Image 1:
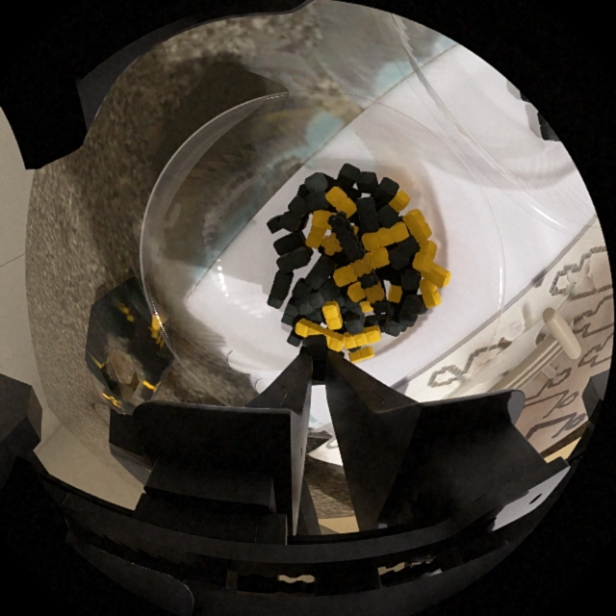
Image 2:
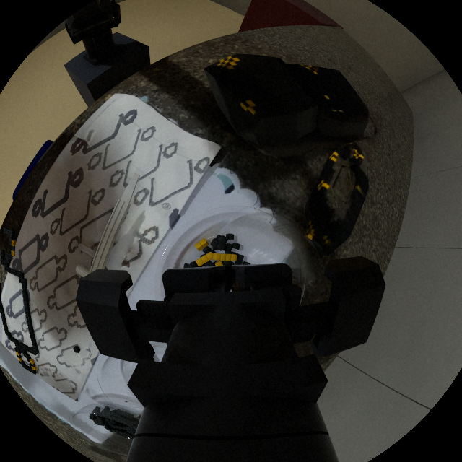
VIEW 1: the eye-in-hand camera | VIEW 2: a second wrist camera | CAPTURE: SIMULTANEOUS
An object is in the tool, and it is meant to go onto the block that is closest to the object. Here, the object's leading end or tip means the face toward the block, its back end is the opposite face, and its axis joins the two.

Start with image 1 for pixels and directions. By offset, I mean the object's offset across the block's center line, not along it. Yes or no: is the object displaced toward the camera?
No
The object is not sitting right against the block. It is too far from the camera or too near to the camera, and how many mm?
Too far from the camera, by 1.0 mm.
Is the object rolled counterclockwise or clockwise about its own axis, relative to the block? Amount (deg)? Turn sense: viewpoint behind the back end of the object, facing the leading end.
Clockwise, 15 deg
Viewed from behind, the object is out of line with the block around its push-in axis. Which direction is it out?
Clockwise
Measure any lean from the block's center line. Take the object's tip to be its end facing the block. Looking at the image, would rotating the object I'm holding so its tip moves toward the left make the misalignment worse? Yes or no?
Yes
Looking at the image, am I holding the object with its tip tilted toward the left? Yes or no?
Yes
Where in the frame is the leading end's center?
[316, 356]
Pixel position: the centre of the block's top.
[331, 318]
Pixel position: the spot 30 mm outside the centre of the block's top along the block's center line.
[321, 353]
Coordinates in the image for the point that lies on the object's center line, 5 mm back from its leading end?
[317, 363]
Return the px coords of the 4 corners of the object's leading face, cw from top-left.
[305, 335], [326, 333], [326, 374], [308, 375]
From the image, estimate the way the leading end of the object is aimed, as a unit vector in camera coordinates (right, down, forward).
[-0.04, -0.51, 0.86]
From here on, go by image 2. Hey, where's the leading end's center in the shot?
[229, 272]
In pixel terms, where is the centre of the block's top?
[220, 267]
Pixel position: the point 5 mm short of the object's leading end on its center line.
[229, 273]
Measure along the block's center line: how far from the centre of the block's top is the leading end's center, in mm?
31.2 mm
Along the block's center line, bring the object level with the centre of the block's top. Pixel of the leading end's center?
[222, 267]
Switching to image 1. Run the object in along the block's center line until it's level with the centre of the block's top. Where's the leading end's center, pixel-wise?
[328, 319]
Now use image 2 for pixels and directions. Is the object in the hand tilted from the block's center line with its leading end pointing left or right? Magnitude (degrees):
Right, 15 deg
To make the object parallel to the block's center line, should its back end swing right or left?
Right
